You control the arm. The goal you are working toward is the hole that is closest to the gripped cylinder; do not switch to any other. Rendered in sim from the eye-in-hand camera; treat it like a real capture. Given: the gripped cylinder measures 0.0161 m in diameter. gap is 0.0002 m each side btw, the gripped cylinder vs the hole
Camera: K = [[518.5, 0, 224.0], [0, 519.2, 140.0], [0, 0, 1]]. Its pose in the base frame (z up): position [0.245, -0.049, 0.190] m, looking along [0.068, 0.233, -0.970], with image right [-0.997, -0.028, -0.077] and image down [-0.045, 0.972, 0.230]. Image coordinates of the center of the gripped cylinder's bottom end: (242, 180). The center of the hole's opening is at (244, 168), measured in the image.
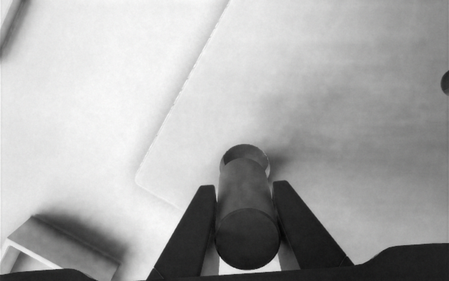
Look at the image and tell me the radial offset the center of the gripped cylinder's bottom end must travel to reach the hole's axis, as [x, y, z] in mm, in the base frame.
[-0.3, -3.2, 0.0]

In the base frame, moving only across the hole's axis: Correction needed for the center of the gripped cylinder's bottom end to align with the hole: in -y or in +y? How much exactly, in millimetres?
-y, 3.2 mm

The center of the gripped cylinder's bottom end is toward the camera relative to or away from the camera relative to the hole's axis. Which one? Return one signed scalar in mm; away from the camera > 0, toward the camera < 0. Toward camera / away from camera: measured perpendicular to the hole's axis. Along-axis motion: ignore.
3.3

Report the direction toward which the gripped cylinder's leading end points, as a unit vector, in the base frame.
[0.06, 0.02, -1.00]

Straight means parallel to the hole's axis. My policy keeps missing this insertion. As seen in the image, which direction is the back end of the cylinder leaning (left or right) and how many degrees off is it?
Right, 4 degrees

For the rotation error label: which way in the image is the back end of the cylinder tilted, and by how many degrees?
Right, 4°

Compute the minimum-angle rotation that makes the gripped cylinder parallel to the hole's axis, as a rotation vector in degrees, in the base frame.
[-1, 4, 0]
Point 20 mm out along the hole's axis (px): (242, 187)
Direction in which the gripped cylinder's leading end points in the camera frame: [0.01, -0.22, 0.98]
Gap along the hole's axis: 3.9 mm
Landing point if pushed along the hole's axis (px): (243, 177)
